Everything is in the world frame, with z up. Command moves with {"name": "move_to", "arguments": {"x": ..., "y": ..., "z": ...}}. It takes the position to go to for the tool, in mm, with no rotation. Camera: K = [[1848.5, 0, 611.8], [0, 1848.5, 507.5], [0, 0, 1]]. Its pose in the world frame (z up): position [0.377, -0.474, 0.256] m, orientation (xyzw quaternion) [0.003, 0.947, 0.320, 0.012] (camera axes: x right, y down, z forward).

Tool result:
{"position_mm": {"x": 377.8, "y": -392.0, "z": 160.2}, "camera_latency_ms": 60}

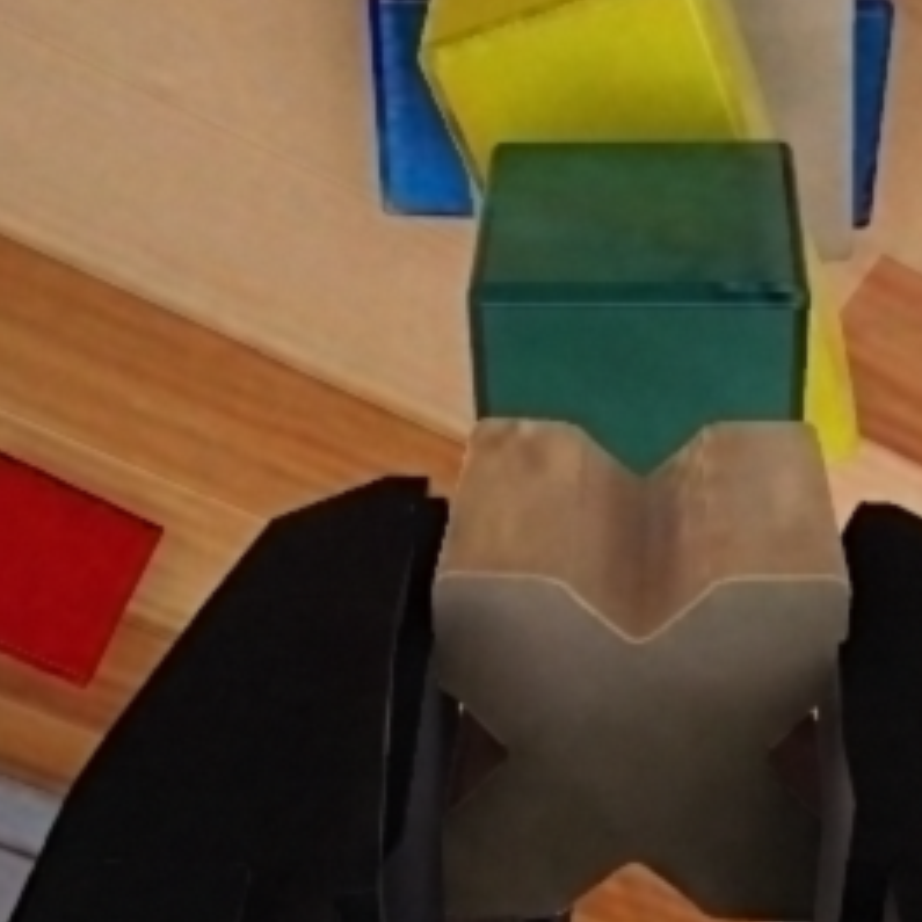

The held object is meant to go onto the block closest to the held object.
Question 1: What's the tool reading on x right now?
377.8
